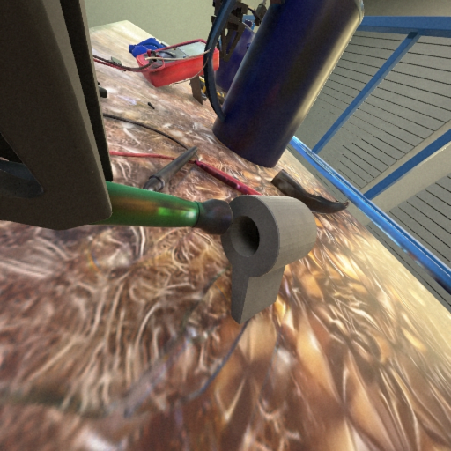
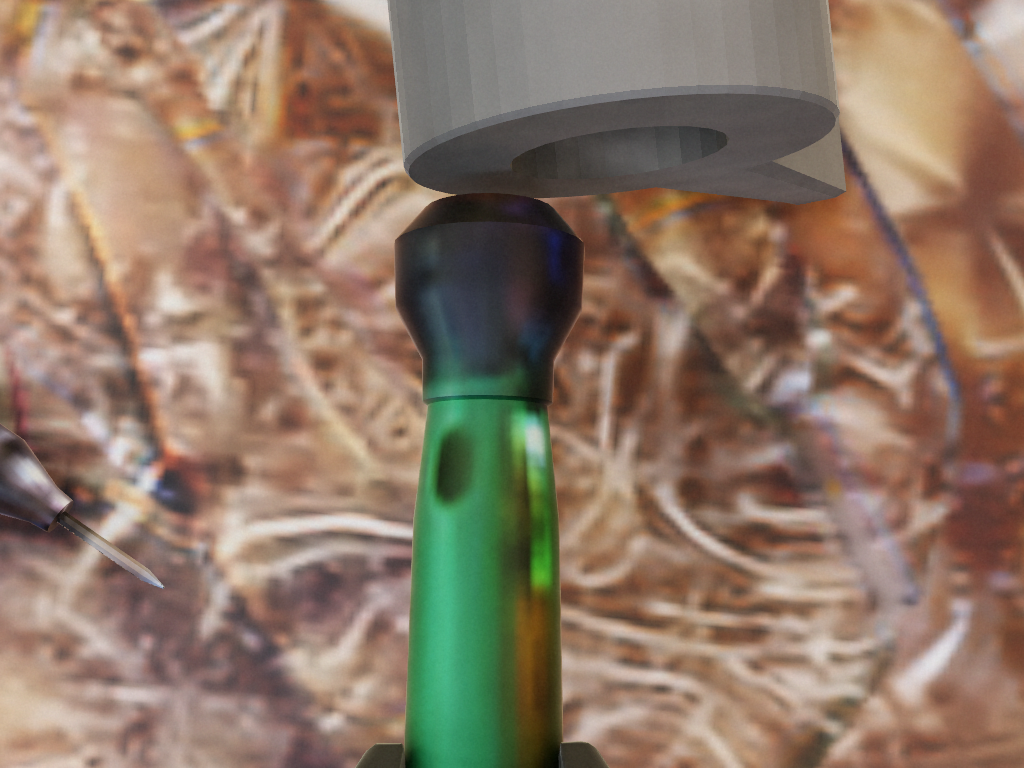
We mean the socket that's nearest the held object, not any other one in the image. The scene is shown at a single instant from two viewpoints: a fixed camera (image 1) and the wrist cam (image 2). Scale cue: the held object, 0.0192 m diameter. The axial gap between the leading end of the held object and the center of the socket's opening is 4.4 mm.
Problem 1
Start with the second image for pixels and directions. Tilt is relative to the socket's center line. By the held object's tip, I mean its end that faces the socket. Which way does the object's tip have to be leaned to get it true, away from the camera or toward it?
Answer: Toward
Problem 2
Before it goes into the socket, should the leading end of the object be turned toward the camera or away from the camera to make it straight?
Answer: toward
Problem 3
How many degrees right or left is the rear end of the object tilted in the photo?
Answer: 6° left.
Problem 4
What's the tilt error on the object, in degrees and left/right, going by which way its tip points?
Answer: 6° right
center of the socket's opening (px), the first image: x=243, y=236
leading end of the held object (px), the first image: x=225, y=218
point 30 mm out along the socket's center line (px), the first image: x=191, y=245
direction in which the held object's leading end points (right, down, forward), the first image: [0.78, 0.07, 0.62]
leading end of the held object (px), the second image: x=489, y=212
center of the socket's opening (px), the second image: x=618, y=154
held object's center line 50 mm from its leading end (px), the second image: x=484, y=717
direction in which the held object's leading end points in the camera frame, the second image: [0.01, -0.99, 0.13]
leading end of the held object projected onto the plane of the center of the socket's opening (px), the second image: x=485, y=168
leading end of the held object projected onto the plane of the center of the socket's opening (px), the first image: x=231, y=217
